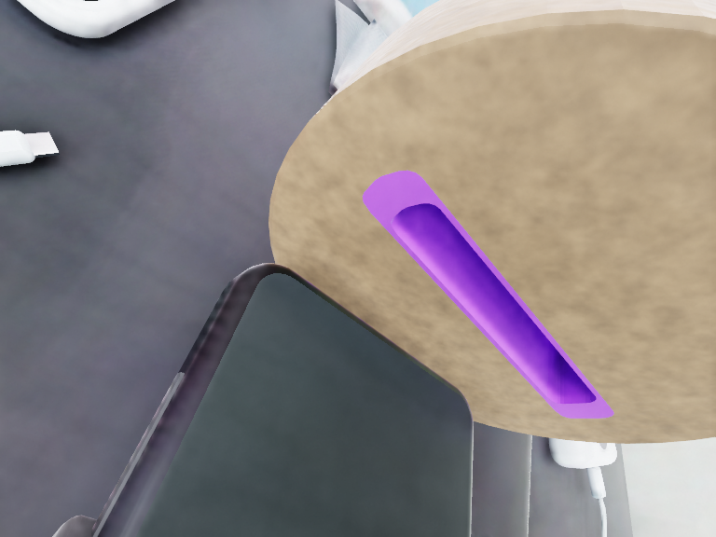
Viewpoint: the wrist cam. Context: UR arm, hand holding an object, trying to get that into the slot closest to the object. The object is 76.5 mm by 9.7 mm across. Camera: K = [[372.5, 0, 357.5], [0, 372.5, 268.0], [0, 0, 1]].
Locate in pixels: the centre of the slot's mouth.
[504, 321]
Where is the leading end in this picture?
[376, 338]
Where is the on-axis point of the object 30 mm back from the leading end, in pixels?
[348, 470]
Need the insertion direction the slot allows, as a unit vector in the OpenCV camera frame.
[0.34, -0.71, 0.62]
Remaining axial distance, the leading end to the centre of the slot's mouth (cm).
1.41 cm
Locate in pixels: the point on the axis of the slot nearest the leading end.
[497, 370]
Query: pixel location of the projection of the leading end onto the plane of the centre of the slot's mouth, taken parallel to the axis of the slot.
[392, 295]
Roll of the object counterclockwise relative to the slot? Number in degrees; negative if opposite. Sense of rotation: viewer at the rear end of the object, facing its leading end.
-0.4
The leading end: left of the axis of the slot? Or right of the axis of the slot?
left
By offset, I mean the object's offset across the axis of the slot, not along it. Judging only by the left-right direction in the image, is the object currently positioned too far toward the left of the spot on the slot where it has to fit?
Yes
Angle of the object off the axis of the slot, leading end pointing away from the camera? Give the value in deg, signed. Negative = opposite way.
-2.8
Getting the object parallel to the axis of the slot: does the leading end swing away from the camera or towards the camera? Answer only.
away
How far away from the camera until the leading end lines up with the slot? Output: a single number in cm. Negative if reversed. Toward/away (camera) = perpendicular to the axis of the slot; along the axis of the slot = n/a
-0.16
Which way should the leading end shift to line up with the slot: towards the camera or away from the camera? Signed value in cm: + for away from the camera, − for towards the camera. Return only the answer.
-0.16
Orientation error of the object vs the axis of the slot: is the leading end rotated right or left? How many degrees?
left, 7.7 degrees
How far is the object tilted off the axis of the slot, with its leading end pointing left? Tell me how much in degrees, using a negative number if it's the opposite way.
7.7
